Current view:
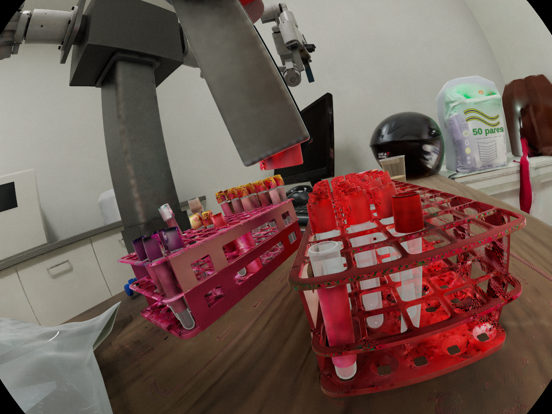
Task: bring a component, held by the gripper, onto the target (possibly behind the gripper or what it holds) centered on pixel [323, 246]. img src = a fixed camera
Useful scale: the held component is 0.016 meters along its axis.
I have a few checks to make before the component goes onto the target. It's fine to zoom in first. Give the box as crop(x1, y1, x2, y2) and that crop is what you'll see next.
crop(220, 110, 410, 300)
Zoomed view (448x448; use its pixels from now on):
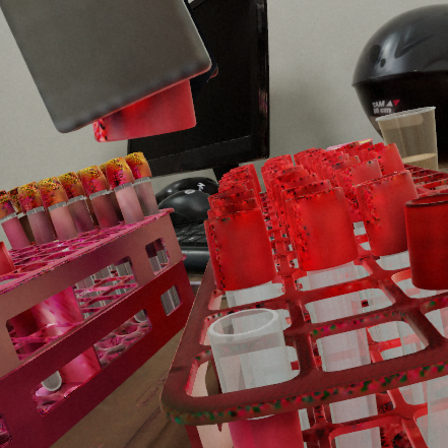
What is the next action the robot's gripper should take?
Swing the component's top 6 degrees left and 6 degrees away from the camera, pivoting on its leading end. Shift the component 7.1 mm right and 1.9 mm away from the camera. Then push it straight on.
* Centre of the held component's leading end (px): (146, 133)
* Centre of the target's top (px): (243, 321)
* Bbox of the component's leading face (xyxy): [95, 125, 196, 142]
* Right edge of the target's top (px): (279, 312)
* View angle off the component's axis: 87 degrees
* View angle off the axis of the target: 70 degrees
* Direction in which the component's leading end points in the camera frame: [0.17, 0.96, 0.23]
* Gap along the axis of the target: 30.9 mm
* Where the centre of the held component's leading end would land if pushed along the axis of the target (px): (198, 336)
